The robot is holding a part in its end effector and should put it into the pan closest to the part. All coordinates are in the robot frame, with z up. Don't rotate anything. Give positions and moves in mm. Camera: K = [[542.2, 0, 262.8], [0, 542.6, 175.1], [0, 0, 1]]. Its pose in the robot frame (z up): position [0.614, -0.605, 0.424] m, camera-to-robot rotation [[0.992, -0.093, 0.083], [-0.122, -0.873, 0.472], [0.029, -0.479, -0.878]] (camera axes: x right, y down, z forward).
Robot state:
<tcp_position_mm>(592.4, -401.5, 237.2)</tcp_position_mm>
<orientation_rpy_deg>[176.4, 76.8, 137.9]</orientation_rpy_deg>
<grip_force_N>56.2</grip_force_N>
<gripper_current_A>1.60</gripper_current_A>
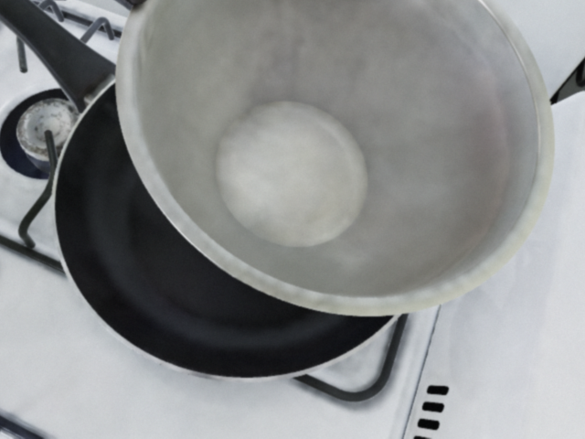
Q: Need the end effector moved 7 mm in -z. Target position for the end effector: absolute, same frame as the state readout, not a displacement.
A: (592.4, -401.5, 230.2)

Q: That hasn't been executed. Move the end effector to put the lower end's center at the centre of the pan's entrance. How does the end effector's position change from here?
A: (-29.4, 4.5, -12.9)
